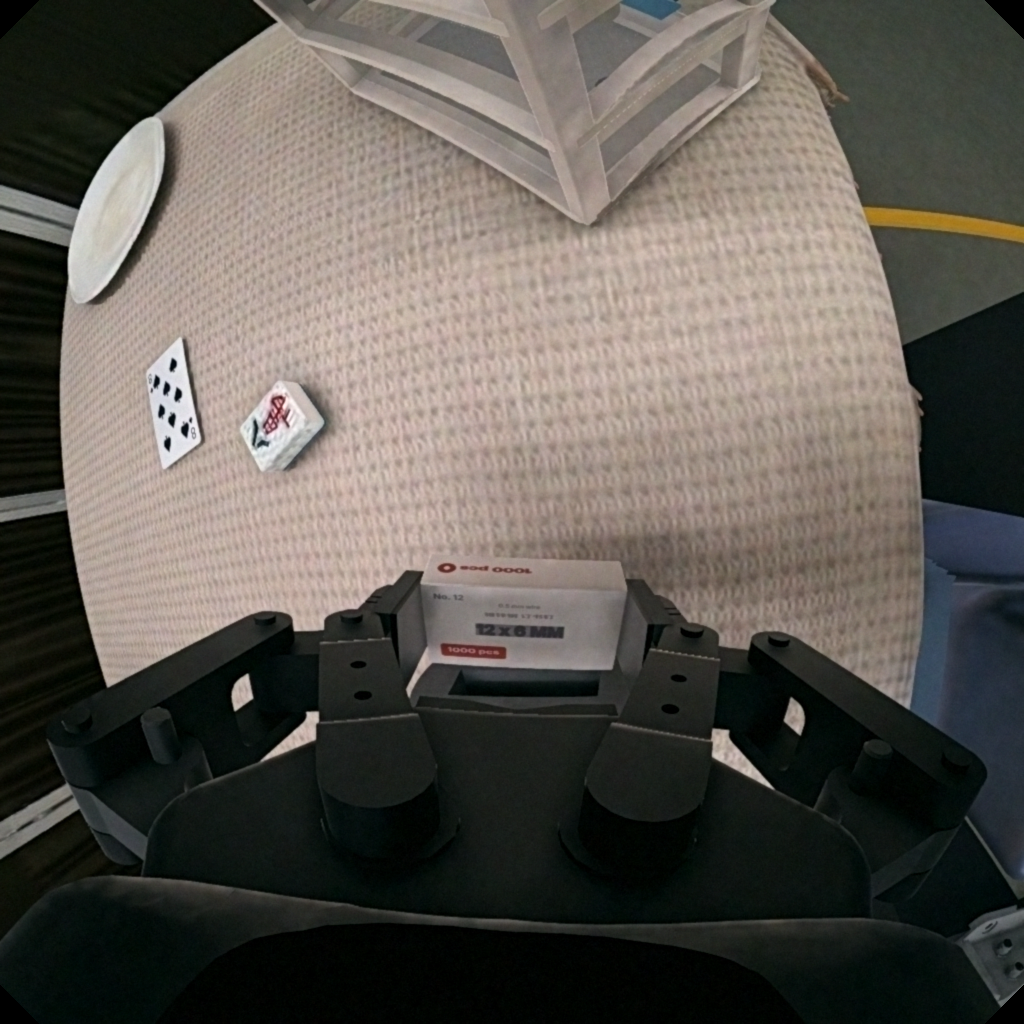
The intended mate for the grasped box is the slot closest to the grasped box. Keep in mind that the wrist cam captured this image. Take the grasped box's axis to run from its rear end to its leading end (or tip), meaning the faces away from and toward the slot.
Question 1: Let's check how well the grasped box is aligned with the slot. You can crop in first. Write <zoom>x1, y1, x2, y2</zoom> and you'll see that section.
<zoom>330, 450, 740, 860</zoom>
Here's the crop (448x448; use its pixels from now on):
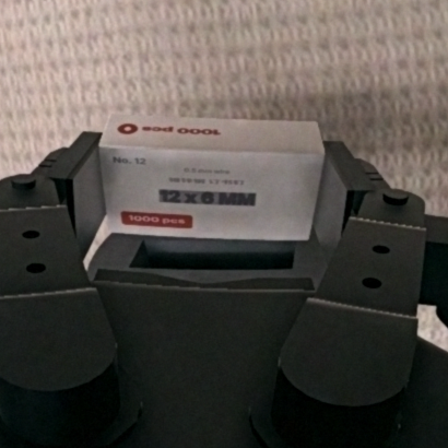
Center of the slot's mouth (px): [212, 254]
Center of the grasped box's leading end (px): [209, 220]
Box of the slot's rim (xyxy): [128, 237, 296, 269]
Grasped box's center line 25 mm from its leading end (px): [212, 149]
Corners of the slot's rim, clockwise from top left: [143, 239], [296, 237], [292, 269], [128, 267]
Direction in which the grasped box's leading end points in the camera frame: [-0.02, 0.89, 0.46]
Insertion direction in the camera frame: [0.19, 0.93, 0.31]
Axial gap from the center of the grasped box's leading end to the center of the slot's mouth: 28 mm
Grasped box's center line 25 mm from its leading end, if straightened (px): [192, 143]
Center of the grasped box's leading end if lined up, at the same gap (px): [196, 187]
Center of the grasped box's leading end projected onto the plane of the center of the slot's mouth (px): [225, 290]
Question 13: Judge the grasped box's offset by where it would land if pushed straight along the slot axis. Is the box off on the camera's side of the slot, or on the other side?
the camera's side
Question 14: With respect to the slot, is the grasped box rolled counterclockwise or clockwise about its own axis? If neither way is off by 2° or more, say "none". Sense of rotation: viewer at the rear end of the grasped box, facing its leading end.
Counterclockwise
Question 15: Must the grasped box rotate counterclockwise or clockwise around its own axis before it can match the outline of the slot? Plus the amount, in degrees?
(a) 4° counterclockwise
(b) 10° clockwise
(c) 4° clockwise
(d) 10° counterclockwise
b
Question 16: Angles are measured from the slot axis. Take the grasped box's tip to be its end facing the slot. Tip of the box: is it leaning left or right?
Left.
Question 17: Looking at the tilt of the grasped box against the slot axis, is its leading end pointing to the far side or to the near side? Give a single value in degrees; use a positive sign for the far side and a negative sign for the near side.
10
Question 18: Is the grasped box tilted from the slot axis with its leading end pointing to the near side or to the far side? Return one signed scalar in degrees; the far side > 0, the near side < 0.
10
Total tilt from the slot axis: 15°
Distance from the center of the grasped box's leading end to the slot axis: 19 mm
